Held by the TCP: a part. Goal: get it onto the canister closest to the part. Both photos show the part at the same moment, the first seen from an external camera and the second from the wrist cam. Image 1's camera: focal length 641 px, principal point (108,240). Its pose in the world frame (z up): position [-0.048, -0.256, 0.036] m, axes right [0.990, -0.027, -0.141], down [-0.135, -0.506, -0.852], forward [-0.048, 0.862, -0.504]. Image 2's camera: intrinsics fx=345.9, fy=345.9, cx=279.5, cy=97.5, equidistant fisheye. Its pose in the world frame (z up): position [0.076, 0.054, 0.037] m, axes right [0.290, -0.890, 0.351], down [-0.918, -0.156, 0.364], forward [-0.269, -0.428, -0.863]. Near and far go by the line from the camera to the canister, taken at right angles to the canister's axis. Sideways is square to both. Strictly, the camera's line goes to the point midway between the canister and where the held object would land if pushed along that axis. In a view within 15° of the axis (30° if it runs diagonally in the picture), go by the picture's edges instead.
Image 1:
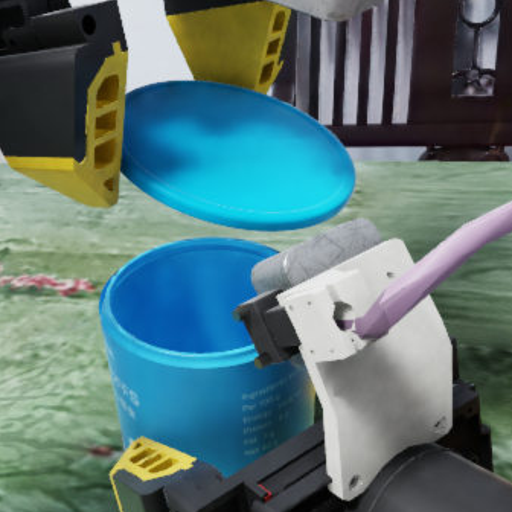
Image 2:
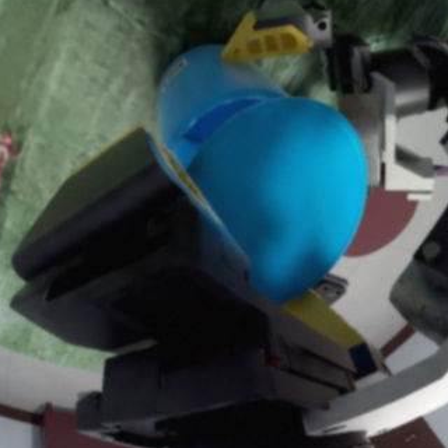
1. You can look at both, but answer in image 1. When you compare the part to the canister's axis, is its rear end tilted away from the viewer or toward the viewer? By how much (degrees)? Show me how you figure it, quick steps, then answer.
Leading end at (227,150)
10 mm back along its center line: (234,129)
If it were straight, that would be at (226,127)
The difference has a component of 1.3 px toward the viewer
At about 0.95 px/mm, that's 1.3 / 0.95 = 1.4 mm
Its rear end leans asin(1.4 / 10) = 8° that way, so its leading end points away from the viewer
So: 8° toward
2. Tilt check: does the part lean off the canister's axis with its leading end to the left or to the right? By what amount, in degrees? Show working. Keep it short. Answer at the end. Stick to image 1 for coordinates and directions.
Leading end at (227,150)
10 mm back along its center line: (234,129)
If it were straight, that would be at (226,127)
The difference has a component of 7.8 px to the right
At about 2.6 px/mm, that's 7.8 / 2.6 = 3.0 mm
Its rear end leans asin(3.0 / 10) = 17° that way, so its leading end points to the left
So: 17° left
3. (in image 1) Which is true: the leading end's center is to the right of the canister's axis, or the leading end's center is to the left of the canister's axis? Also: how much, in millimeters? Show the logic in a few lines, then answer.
Leading end at (227,150), canister at (204,288)
Gap along the axis ≈ 62.3 mm
Pushed straight on, it lands at (233,278)
Its miss has a component of 30.2 px to the right
Scale that way ≈ 2.26 px/mm
Offset = 30.2 / 2.26 = 13.4 mm
So: 13.4 mm right
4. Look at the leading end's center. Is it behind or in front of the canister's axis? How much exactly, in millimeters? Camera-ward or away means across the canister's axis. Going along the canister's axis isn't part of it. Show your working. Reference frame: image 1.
Image 1: leading end at (227,150), canister at (204,288)
Image 2: leading end at (282,211), canister at (245,165)
Let g be the gap along the axis, d the offset away from image 1's camera, and s the offset to the right in image 1
s ≈ 13.3 mm
In image 1 it looks 54.3 mm out along the axis: 0.81 g + 0.58 d - 0.02 s = 54.3
In image 2 it looks 25.4 mm out along the axis: 0.59 g - 0.57 d - 0.57 s = 25.4
Solving: g = 62.5 mm, d = 6.8 mm
So: 6.8 mm behind
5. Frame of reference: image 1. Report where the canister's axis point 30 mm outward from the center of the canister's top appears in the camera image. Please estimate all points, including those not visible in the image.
(199,230)
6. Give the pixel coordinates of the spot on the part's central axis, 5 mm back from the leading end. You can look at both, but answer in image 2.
(288,215)
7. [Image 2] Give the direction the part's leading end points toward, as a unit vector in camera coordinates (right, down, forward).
[-0.57, -0.12, 0.81]
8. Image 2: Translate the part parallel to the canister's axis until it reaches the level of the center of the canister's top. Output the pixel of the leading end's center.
(243,144)
